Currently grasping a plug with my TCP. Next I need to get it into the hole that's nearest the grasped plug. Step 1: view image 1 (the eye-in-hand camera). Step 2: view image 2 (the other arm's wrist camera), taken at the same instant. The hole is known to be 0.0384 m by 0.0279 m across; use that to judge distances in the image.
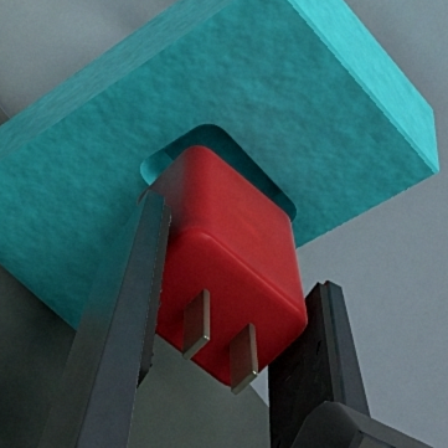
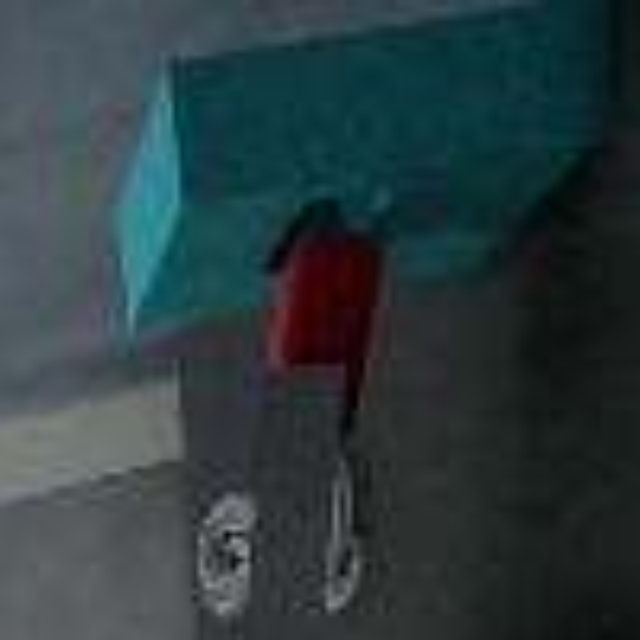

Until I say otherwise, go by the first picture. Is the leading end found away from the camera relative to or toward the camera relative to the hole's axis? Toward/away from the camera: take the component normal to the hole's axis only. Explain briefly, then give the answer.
The first picture: leading end at x=214, y=212, hole at x=218, y=191
The second picture: leading end at x=331, y=257, hole at x=323, y=233
Let g be the gap along the axis, d the offset away from the first picture's camera, and s the offset to the right in the first picture
s ≈ 0.1 mm
In the first picture it looks 5.5 mm out along the axis: 0.64 g + 0.77 d = 5.5
In the second picture it looks 5.8 mm out along the axis: 0.94 g - 0.1 d - 0.32 s = 5.8
Solving: g = 6.4 mm, d = 1.8 mm
Answer: Away
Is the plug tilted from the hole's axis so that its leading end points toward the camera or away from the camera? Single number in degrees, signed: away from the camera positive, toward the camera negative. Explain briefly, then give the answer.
If it were straight, the plug would be seen about 41° from end-on
It's seen about 27° from end-on
Its back end leans 41 - 27 = 14° toward the camera, so its leading end points away from the camera
Answer: 14
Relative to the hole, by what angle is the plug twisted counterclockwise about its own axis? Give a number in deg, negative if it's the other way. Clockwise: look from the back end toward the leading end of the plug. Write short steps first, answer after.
Across its leading end, its midline runs from x=163, y=170 to x=264, y=253
Matched to the hole, that would run from x=169, y=164 to x=257, y=258
So it's rolled about 8° counterclockwise
Answer: 8
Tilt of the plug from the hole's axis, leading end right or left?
Left
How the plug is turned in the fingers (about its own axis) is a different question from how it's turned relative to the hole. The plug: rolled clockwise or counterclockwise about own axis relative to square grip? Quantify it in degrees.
Clockwise, 12 deg
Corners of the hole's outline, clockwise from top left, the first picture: x=131, y=167, x=212, y=116, x=304, y=215, x=225, y=259
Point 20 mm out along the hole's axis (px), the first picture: x=207, y=242
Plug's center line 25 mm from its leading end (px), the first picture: x=215, y=261
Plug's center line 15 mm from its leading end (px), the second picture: x=321, y=321
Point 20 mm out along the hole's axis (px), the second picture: x=328, y=316
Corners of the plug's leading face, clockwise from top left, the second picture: x=302, y=223, x=391, y=232, x=356, y=288, x=277, y=279
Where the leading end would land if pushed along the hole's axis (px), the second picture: x=329, y=230
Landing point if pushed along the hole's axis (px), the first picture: x=218, y=196
